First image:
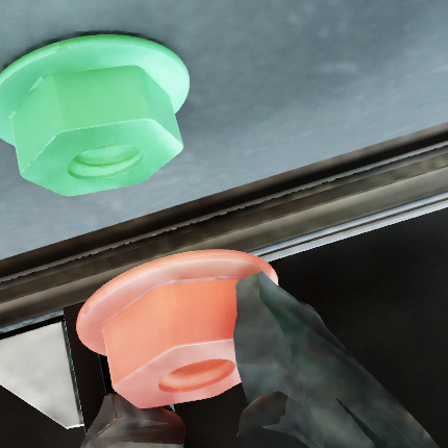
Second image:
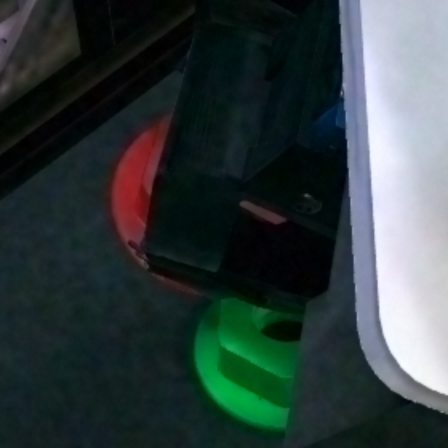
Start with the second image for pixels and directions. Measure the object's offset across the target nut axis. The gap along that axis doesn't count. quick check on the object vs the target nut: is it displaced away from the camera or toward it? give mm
away from the camera, 6.2 mm
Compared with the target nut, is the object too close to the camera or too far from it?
Too far
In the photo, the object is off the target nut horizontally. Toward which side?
The left side
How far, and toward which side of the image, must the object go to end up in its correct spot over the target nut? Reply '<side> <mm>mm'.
right 11.7mm
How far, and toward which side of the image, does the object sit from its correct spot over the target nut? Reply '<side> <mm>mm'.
left 11.7mm
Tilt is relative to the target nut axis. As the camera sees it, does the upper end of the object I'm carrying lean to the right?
Yes
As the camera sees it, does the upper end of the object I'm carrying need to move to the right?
No
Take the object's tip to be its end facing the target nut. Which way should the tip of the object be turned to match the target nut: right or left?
Right
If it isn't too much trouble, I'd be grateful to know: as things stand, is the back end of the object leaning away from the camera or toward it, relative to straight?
Toward
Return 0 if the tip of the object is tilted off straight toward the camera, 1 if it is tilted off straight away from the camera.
1
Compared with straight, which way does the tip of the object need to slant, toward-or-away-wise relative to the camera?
Toward the camera
